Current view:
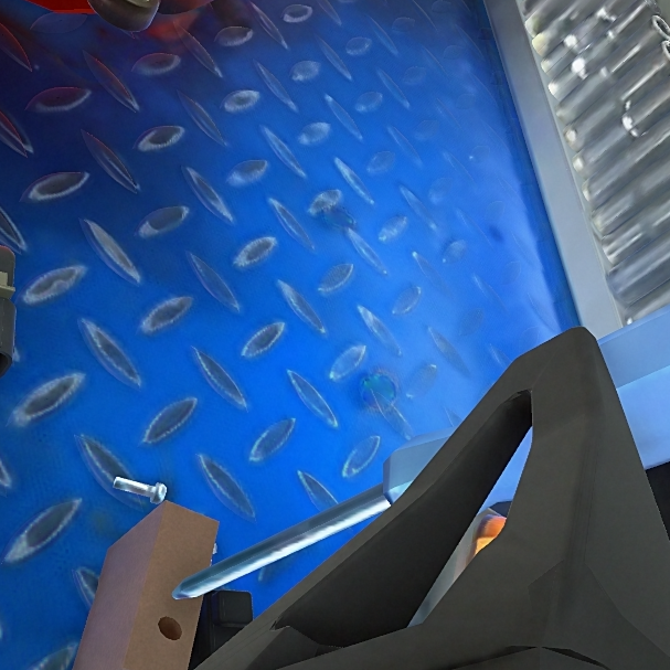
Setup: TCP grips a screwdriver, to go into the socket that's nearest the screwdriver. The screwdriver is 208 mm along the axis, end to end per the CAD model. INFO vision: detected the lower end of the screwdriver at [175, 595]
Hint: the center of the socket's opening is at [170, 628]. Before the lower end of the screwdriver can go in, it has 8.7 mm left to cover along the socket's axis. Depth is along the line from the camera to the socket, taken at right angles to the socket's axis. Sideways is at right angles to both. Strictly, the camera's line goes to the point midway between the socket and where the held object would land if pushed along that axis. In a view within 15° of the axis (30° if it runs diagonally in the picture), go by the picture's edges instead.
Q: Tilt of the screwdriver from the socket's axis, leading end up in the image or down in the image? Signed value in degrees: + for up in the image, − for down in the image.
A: +6
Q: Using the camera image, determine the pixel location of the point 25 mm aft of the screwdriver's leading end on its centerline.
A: [225, 574]
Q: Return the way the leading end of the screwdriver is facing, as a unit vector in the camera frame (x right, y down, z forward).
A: [-0.66, 0.36, 0.66]
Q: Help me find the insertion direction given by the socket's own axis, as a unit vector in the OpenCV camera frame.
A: [-0.62, 0.47, 0.63]
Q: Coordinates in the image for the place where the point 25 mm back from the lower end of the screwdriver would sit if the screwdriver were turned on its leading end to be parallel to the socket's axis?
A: [222, 562]
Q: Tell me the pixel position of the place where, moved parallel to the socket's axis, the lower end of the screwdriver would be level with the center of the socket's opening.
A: [160, 605]
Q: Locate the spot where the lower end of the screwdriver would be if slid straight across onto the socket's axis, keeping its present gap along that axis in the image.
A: [185, 618]
